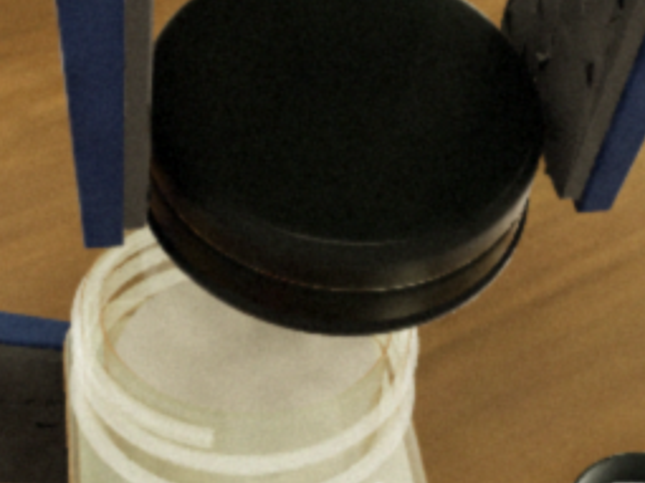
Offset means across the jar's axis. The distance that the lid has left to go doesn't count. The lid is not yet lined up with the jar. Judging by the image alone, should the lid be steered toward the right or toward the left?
Toward the left
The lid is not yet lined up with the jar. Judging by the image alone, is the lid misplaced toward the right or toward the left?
Toward the right
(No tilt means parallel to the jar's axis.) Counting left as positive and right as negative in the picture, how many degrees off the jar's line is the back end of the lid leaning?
-2°
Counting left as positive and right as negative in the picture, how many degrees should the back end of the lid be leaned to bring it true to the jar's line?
2°
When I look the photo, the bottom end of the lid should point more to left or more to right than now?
right
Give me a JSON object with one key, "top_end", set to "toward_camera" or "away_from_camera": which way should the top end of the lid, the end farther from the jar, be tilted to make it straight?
{"top_end": "away_from_camera"}
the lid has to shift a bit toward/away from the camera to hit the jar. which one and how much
toward, 6.3 mm
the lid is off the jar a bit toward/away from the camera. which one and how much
away, 6.3 mm
